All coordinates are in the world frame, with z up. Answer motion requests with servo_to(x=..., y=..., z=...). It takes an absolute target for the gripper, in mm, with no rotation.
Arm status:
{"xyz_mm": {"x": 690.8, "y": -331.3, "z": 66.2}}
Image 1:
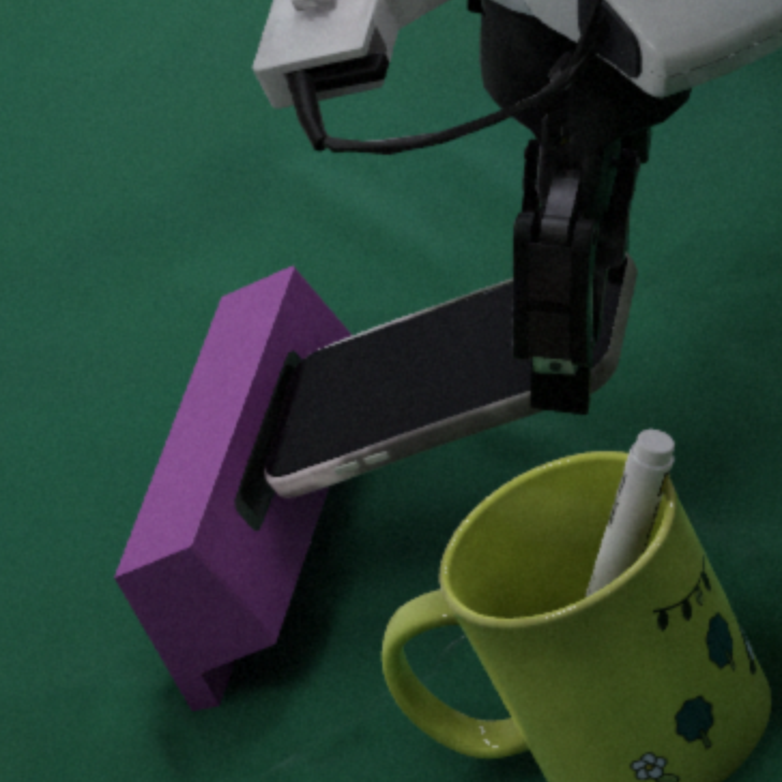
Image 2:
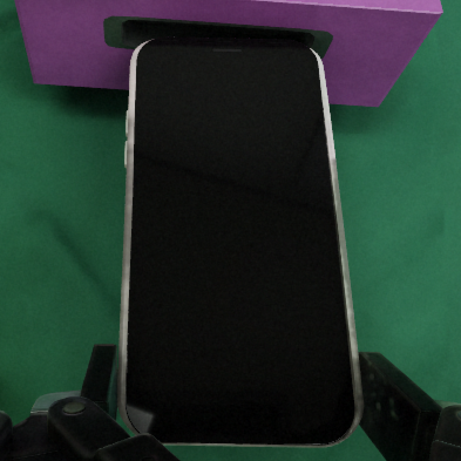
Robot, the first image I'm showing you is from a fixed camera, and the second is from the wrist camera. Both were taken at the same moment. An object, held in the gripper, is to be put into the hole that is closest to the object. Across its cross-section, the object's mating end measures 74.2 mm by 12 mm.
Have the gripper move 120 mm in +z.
servo_to(x=690.8, y=-331.3, z=186.2)
